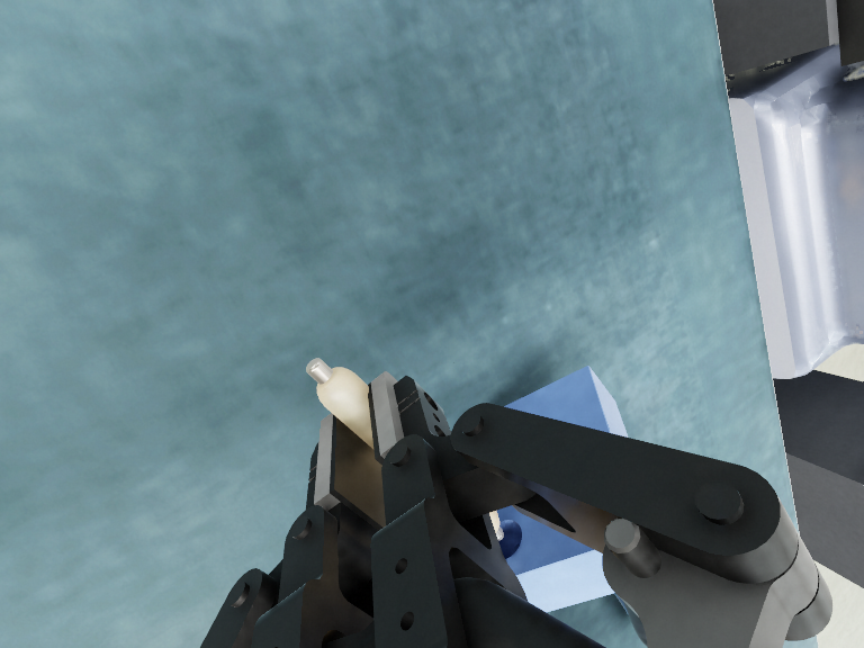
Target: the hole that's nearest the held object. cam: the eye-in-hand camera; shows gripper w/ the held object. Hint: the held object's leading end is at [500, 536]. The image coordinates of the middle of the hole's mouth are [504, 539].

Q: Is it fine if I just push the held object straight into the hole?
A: Yes. It's lined up and straight, so push it straight in.

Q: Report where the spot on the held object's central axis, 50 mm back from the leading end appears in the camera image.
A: [417, 460]

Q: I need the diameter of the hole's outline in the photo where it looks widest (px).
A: 43 px

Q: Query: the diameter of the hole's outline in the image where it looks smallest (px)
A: 32 px

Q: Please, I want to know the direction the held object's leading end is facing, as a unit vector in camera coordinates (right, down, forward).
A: [0.60, 0.68, 0.43]

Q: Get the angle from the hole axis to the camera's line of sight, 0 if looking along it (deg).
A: 43 deg

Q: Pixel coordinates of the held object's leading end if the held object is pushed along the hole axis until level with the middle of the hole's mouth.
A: [504, 540]

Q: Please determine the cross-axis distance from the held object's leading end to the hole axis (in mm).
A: 0.5 mm
